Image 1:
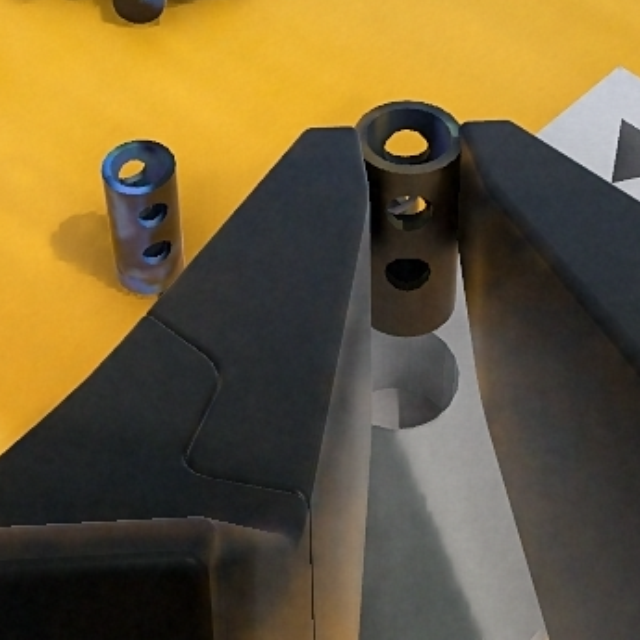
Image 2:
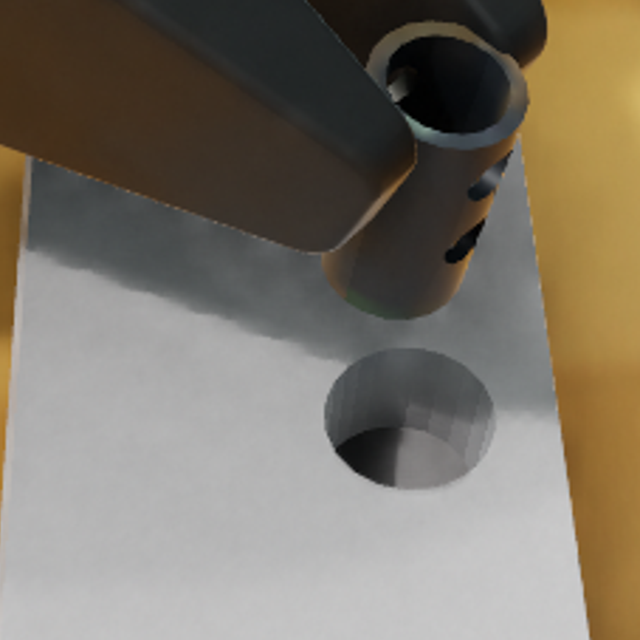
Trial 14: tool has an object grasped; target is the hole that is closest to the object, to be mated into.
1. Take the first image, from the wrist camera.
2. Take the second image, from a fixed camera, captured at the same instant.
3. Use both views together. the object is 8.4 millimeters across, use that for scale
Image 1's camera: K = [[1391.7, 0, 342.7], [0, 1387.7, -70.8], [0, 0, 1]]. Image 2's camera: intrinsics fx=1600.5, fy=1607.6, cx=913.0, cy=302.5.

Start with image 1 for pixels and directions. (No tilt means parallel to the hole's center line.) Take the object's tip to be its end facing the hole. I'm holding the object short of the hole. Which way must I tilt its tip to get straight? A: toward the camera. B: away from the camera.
B

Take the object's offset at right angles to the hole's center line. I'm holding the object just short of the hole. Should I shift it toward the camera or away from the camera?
I should shift it away from the camera.

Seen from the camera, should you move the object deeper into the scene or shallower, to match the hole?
Deeper
